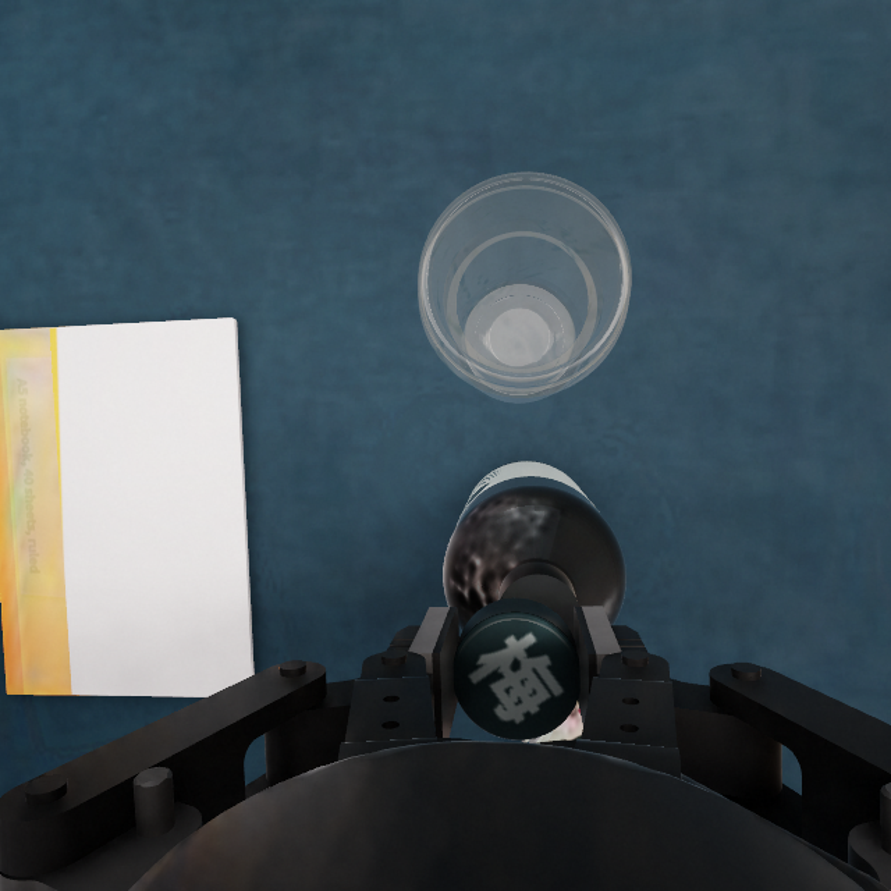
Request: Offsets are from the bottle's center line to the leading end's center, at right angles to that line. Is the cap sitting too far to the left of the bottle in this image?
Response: Yes
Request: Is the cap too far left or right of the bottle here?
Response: left
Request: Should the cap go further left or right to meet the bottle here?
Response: right
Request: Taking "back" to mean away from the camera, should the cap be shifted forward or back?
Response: forward
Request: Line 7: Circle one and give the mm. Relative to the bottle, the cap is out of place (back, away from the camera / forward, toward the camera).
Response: Back, away from the camera, 1.2 mm
